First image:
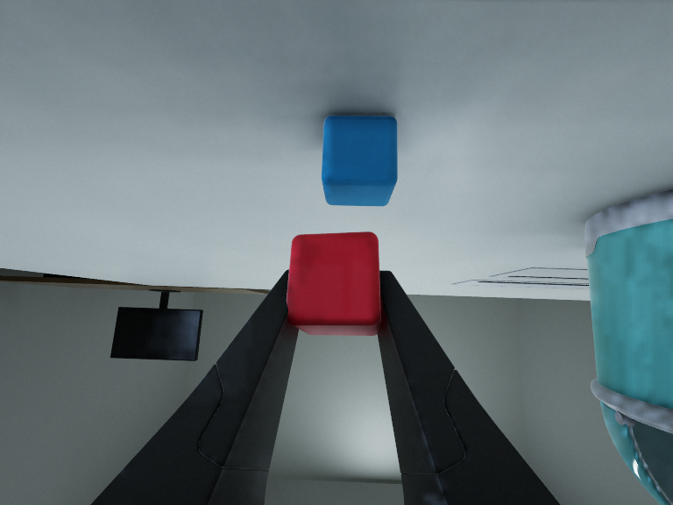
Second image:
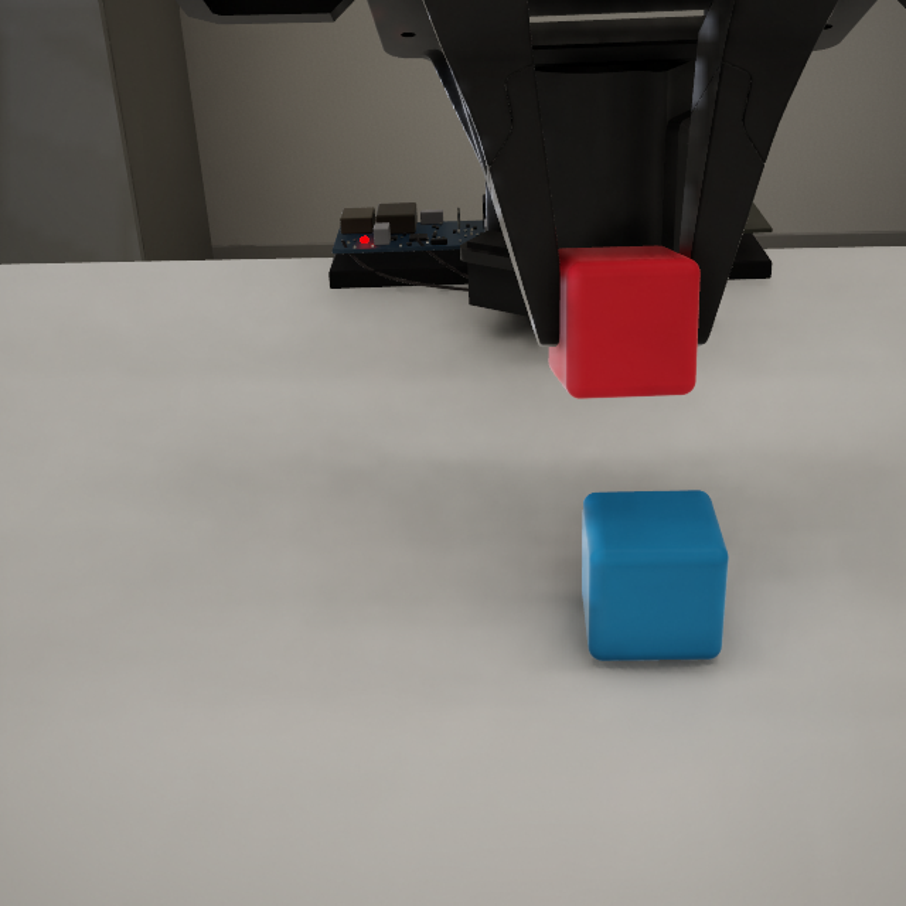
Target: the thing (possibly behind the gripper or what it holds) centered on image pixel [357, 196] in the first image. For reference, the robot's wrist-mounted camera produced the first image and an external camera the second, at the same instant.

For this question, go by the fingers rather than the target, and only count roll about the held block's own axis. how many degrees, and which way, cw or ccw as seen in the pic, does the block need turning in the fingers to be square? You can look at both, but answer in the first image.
7° cw
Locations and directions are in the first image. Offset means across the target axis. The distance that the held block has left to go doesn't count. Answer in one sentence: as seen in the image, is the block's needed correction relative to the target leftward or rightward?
Its needed correction is rightward.
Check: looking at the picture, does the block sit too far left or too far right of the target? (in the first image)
Too far left
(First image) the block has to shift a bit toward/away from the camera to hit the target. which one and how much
away, 14 mm
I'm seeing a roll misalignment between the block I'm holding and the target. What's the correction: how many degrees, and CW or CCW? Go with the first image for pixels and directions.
7° CW
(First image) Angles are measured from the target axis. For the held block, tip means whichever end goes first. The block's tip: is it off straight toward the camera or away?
Away, by 12°.
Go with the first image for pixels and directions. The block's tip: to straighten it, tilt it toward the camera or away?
Toward, by 12°.
